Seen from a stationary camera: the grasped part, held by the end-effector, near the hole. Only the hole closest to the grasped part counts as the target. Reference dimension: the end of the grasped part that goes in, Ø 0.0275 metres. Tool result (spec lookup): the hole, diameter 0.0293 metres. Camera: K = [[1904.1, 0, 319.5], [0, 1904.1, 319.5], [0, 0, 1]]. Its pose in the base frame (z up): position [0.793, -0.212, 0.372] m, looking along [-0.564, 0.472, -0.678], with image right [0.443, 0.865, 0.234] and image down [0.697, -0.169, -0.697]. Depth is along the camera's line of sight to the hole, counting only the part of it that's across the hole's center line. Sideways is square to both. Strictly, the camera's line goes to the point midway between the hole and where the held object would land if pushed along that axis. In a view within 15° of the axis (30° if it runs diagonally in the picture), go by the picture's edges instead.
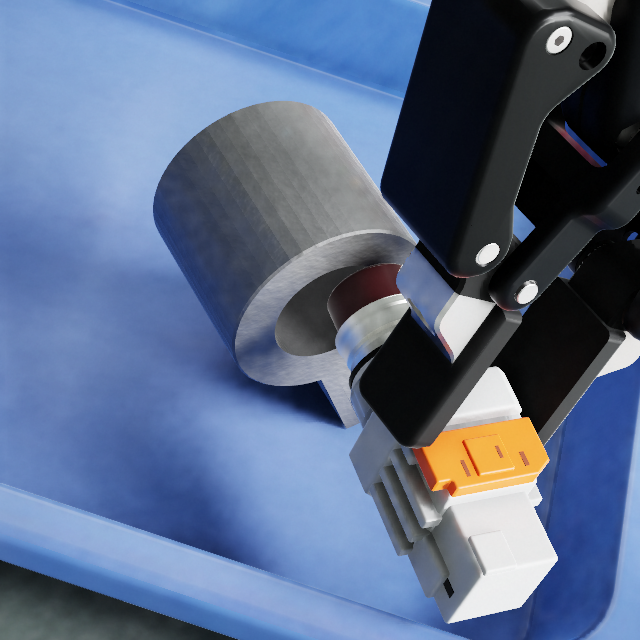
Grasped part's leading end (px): [368, 288]
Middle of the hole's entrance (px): [331, 311]
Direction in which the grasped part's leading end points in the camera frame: [-0.35, -0.80, 0.49]
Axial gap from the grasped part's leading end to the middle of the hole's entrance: 0.17 cm
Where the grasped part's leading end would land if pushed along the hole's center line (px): [364, 283]
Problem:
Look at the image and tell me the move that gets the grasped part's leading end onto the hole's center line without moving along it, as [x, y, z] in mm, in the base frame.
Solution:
[0.0, -6.7, -7.8]
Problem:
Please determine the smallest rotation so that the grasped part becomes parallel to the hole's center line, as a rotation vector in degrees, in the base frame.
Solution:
[0, -8, 3]
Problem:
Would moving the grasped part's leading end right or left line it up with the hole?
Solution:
Left
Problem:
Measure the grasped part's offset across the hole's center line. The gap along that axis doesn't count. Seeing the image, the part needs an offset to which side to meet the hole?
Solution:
The left
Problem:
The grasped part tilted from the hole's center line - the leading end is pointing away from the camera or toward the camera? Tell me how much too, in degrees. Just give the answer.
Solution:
Toward, 5 degrees
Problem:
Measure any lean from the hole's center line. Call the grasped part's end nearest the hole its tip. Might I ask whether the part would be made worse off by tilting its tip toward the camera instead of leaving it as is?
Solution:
Yes
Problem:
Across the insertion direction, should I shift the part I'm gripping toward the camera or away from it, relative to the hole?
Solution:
I should shift it away from the camera.
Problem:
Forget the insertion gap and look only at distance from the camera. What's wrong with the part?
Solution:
Too close to the camera.
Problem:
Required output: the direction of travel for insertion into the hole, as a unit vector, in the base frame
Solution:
[-1.00, 0.00, 0.00]
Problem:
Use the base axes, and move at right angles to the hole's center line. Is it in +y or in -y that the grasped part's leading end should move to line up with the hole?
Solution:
-y
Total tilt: 9 degrees
